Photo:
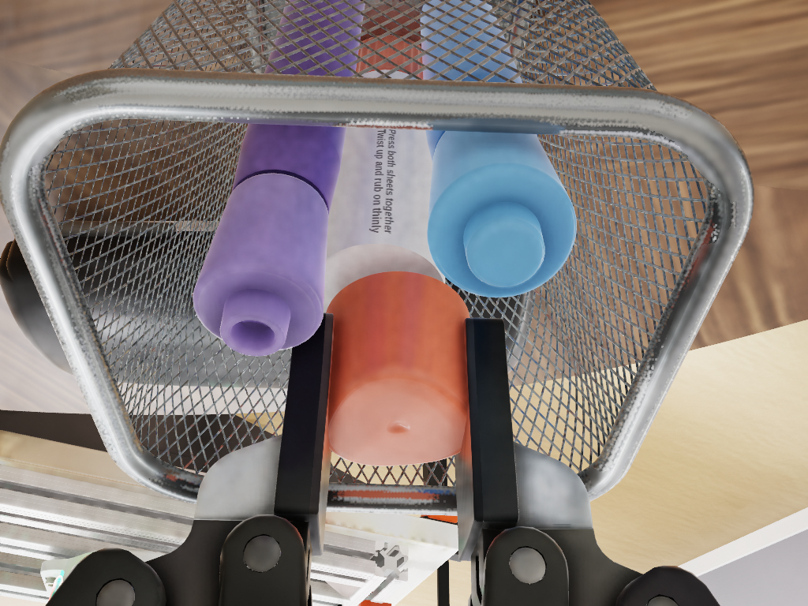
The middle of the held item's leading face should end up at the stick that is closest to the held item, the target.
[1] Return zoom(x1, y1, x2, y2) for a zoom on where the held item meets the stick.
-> zoom(280, 200, 560, 480)
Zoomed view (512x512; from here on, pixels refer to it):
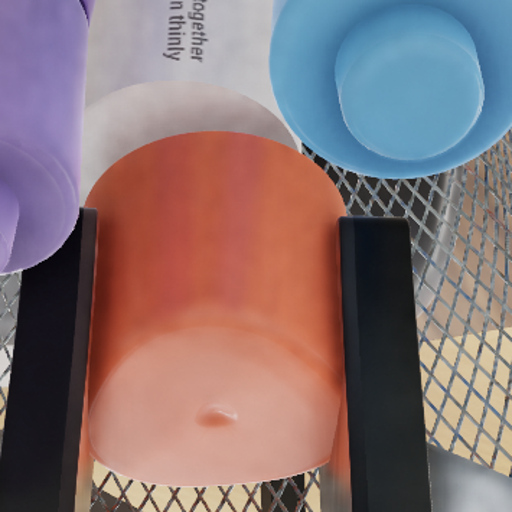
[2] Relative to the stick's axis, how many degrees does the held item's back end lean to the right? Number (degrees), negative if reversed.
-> 1.4
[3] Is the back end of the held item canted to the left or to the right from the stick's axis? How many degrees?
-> 1.4 deg right
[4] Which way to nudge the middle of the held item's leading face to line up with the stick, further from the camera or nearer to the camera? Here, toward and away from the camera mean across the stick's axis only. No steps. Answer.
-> Nearer
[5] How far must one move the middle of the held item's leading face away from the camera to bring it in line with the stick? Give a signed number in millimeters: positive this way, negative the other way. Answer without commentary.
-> -2.5
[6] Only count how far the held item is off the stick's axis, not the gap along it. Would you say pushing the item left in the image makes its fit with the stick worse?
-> No
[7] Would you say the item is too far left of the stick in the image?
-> No
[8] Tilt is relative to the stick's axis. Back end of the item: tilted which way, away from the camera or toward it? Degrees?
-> Toward the camera, 2.2°
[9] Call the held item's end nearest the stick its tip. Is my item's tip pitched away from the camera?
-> Yes.
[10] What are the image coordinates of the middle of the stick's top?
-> [179, 172]
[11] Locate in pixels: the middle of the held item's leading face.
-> [214, 227]
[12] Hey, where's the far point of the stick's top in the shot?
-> [177, 253]
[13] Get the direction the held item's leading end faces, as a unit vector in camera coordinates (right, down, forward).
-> [-0.01, -0.70, 0.72]
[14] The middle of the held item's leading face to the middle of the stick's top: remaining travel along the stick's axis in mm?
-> 5.5 mm
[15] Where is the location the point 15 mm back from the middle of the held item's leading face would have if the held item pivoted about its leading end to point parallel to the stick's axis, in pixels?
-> [211, 341]
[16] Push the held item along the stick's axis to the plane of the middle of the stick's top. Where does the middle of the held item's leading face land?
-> [215, 189]
